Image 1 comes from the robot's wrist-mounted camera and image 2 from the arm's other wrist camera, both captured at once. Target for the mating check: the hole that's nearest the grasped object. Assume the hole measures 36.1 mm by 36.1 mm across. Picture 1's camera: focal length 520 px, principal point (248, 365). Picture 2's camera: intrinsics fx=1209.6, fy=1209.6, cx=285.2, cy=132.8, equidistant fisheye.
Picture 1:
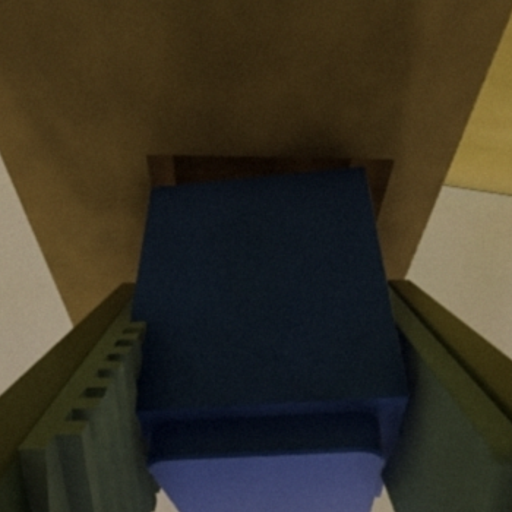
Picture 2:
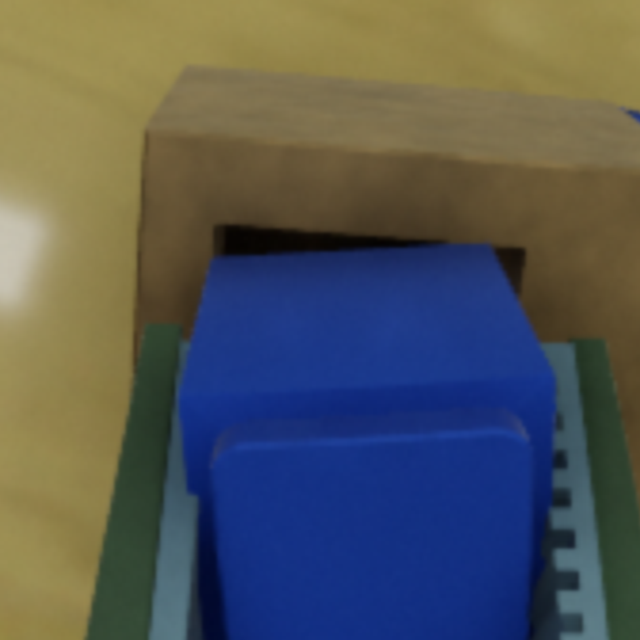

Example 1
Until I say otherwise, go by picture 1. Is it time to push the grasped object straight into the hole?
Not yet. Turn the grasped object 8.0° clockwise, as seen from its back end. Then guide it straight in.

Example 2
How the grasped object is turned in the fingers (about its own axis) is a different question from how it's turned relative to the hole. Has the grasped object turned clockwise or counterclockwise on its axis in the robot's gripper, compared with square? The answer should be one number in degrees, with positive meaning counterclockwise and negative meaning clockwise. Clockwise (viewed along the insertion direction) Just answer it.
5.7
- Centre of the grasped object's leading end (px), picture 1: (265, 254)
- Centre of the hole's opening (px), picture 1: (264, 248)
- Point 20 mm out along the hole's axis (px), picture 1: (267, 342)
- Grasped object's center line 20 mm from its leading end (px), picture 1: (267, 348)
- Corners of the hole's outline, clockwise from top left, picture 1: (145, 154), (395, 159), (349, 315), (171, 312)
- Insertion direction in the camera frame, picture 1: [0.00, -0.84, 0.55]
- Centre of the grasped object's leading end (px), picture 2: (356, 378)
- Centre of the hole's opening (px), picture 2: (356, 380)
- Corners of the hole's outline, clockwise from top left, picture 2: (214, 223), (526, 247), (484, 520), (196, 500)
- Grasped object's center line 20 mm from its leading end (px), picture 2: (364, 455)
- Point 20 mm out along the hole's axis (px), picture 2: (363, 457)
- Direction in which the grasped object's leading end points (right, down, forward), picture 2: [0.01, -0.20, 0.98]
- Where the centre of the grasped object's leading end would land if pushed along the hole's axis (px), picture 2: (355, 376)
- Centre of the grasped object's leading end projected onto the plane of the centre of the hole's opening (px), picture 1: (265, 251)

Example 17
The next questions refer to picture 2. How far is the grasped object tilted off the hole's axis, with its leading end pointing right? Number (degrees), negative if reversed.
-0.2
